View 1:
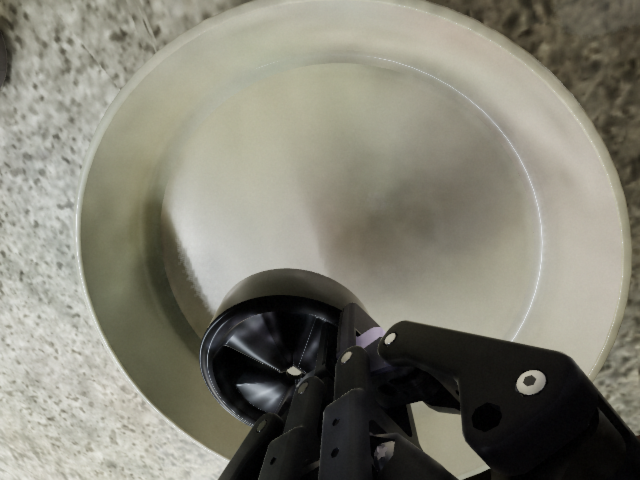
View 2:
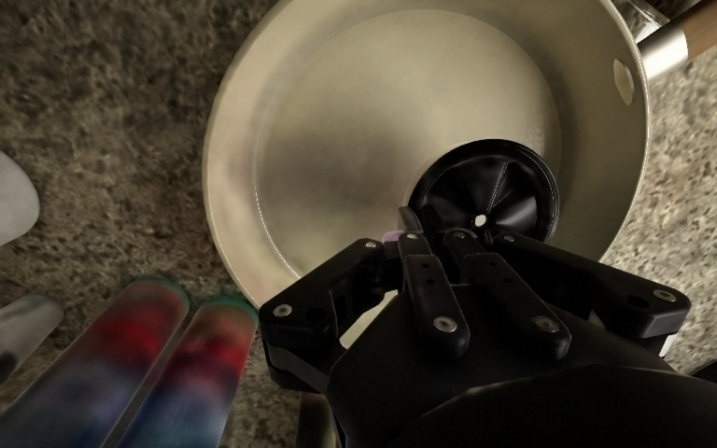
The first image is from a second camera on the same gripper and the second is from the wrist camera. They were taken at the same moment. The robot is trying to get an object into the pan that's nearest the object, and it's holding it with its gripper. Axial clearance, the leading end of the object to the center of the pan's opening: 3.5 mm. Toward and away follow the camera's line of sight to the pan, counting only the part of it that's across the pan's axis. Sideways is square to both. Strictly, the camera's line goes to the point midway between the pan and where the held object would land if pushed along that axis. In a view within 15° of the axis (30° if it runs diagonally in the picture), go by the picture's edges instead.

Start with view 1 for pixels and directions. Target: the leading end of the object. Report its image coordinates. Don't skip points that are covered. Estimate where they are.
(295, 337)

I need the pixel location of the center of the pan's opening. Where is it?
(324, 306)

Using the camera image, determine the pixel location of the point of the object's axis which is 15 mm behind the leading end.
(291, 355)

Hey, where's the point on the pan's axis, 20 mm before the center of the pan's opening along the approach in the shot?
(318, 328)

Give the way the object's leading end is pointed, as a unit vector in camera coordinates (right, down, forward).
[0.07, -0.39, 0.92]

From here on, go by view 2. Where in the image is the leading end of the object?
(466, 210)

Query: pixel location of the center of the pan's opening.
(428, 214)

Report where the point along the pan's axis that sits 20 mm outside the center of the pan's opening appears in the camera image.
(437, 227)

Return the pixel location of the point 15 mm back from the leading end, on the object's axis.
(475, 218)

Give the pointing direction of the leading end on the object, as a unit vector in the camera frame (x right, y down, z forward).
[-0.03, -0.36, 0.93]

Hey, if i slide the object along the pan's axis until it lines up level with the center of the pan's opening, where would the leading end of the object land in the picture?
(464, 208)

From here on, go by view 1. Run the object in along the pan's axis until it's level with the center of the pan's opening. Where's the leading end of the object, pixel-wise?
(296, 333)

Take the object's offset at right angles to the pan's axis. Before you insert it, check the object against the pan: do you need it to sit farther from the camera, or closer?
Closer

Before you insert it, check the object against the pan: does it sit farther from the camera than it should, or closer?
Farther
